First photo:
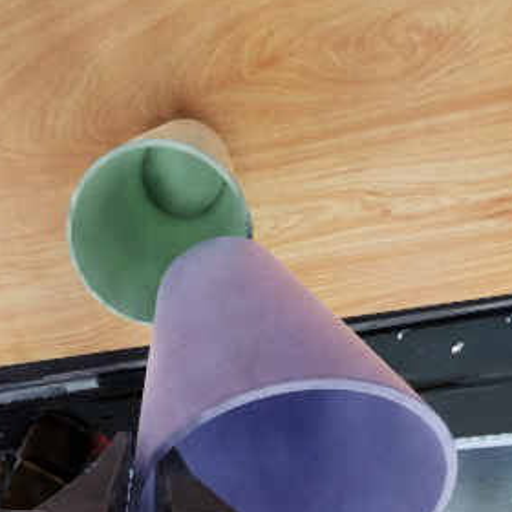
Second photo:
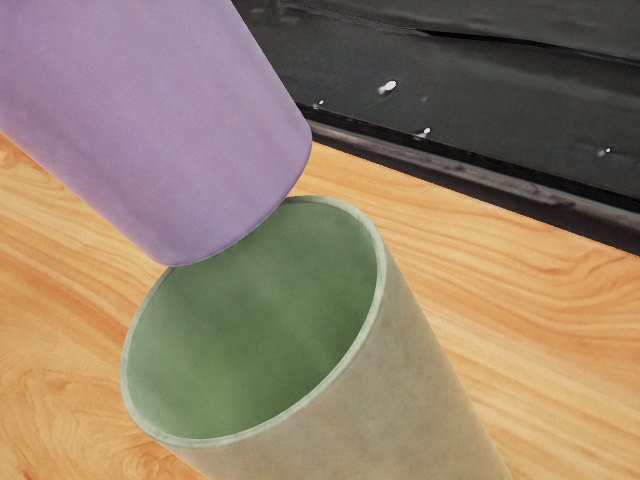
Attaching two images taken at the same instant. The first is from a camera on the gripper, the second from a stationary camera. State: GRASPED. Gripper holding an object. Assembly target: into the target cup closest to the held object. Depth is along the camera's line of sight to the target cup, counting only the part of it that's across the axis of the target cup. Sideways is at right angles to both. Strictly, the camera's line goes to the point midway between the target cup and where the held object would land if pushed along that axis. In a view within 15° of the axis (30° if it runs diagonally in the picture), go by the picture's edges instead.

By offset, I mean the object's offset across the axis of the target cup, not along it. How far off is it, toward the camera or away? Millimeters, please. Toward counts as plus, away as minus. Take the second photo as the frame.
-32 mm
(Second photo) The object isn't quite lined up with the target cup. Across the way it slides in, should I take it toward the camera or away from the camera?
toward
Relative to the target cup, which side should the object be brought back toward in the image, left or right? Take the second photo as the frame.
Left
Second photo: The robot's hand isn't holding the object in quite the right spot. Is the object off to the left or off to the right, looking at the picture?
It's off to the right.
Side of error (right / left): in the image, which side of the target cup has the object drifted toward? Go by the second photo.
Right
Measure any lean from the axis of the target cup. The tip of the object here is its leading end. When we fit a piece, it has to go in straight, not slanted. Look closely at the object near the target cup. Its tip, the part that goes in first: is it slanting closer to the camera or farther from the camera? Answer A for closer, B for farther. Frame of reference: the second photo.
A
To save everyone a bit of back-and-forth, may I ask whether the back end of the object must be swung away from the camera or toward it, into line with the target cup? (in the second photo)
Toward
